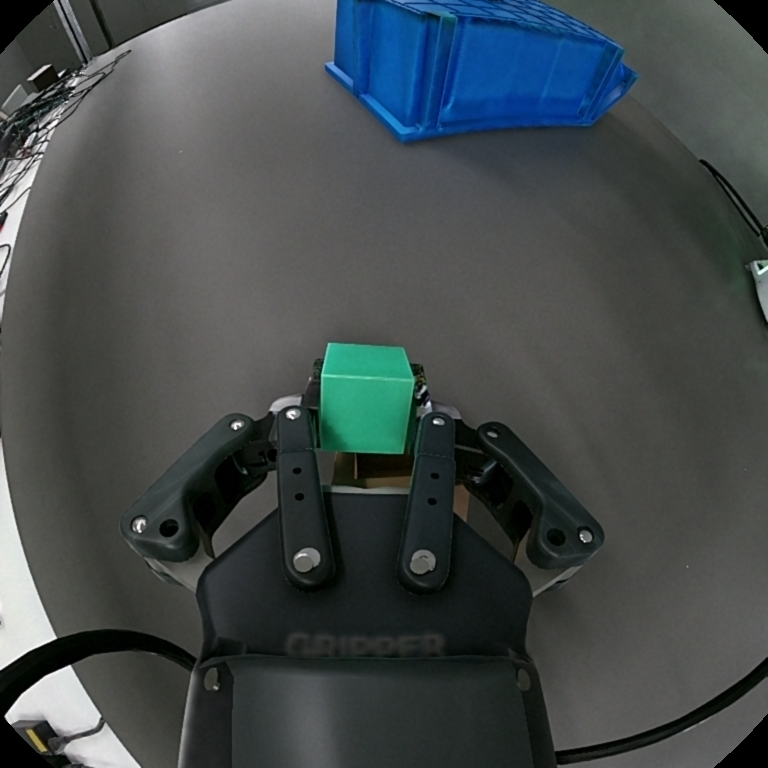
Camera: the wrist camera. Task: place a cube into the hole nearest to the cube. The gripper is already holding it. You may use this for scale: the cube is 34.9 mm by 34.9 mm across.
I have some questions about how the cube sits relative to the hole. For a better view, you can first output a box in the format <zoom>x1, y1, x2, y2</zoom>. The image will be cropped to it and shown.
<zoom>270, 320, 490, 540</zoom>
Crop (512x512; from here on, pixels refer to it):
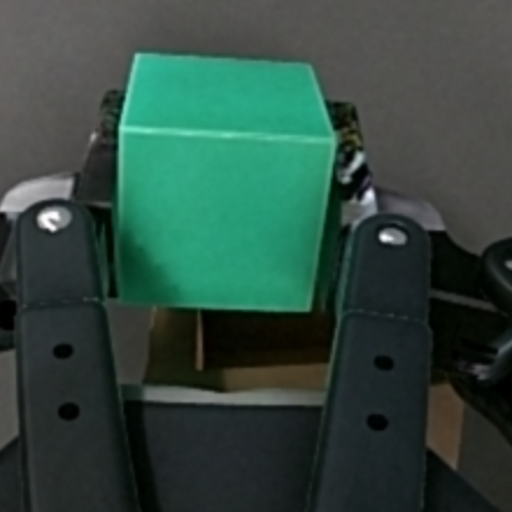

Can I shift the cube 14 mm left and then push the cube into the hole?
No. That move goes the wrong way. Swing the cube's rear end 6.5 degrees left and 10.7 degrees away from the camera, pivoting on its leading end. Move the cube 14 mm right. Then guide it straight in.

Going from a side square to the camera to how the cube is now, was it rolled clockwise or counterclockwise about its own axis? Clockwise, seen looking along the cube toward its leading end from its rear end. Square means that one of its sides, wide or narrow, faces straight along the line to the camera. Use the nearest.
Counterclockwise
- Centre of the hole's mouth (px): [285, 320]
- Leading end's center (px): [213, 255]
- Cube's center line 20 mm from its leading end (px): [220, 166]
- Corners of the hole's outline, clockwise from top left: [198, 287], [357, 279], [388, 358], [196, 370]
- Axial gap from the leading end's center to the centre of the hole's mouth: 15 mm
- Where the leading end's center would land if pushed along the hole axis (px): [216, 322]
